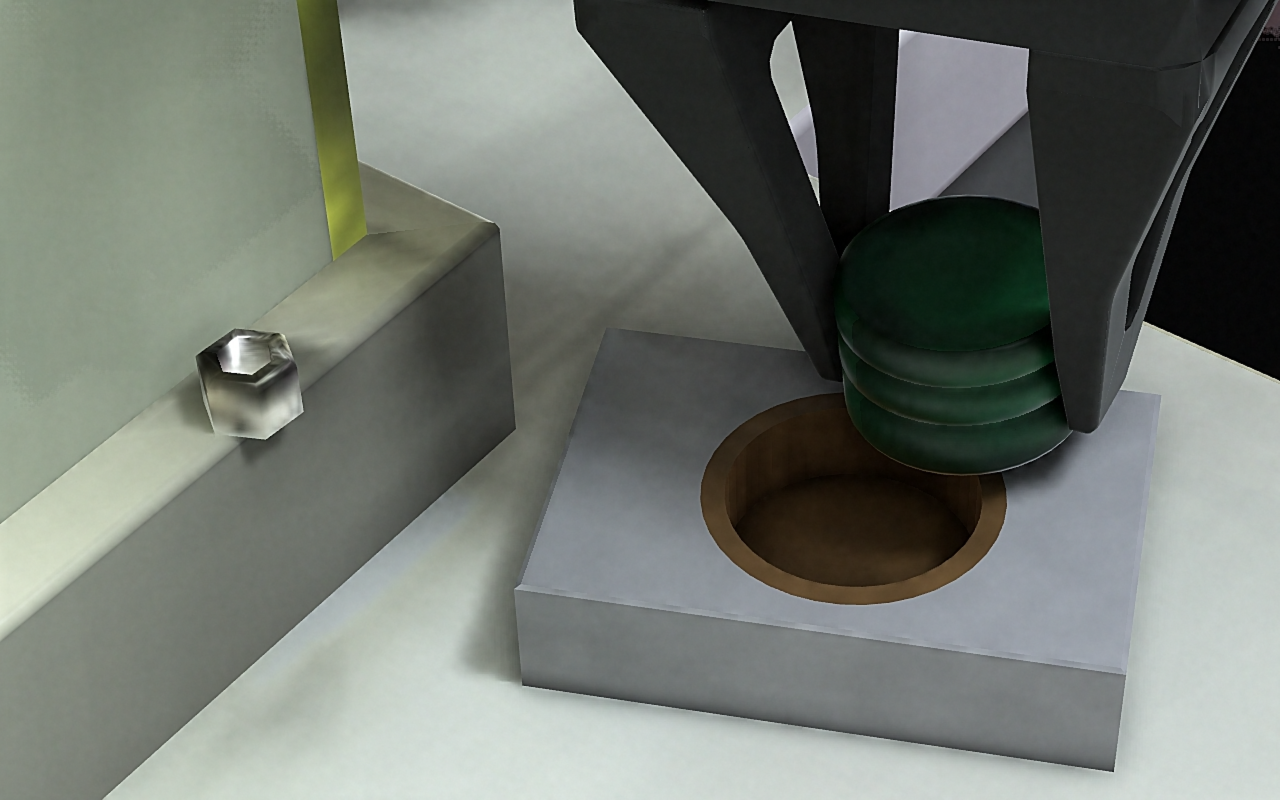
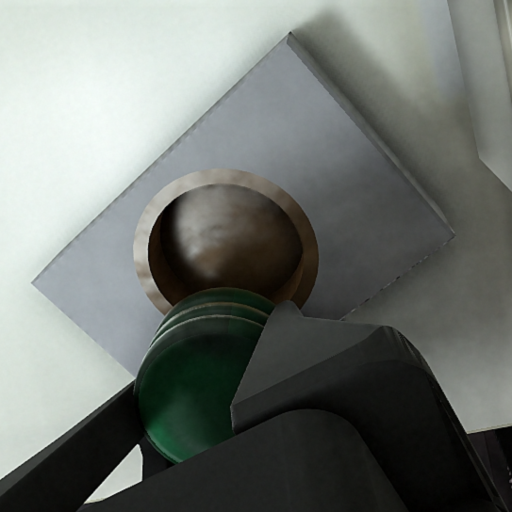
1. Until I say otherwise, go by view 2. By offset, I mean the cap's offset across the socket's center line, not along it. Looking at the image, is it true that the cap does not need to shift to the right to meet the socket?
Yes

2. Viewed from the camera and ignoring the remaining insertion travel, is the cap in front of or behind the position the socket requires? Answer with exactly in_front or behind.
behind

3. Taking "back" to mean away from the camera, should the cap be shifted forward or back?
forward

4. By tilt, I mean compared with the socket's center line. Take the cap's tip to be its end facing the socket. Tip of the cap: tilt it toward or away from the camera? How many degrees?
Toward, 5°
